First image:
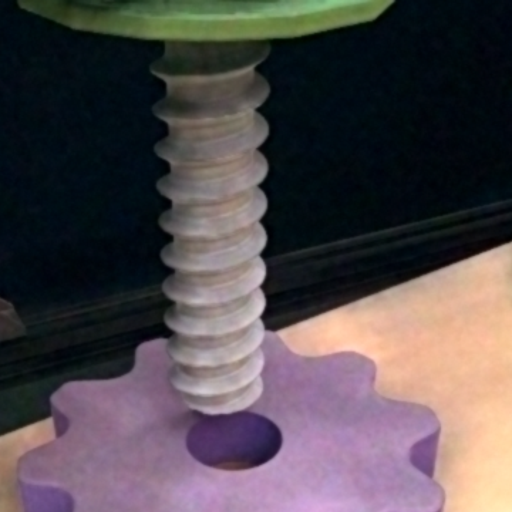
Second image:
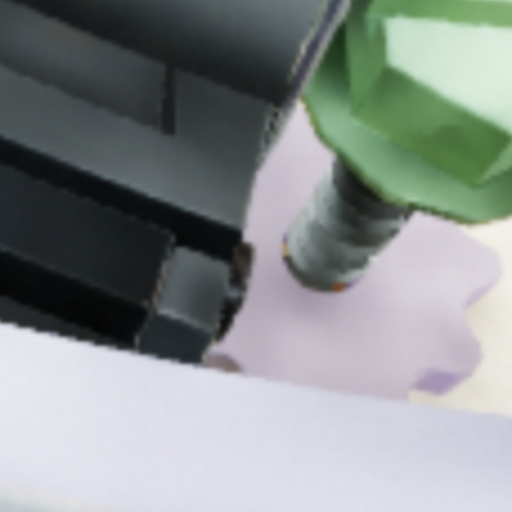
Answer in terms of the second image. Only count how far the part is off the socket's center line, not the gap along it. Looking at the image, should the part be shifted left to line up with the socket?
No
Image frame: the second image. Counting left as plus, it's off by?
2.0 mm
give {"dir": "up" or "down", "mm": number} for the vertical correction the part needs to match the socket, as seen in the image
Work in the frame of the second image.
{"dir": "up", "mm": 2.0}
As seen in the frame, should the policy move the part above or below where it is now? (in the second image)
Above
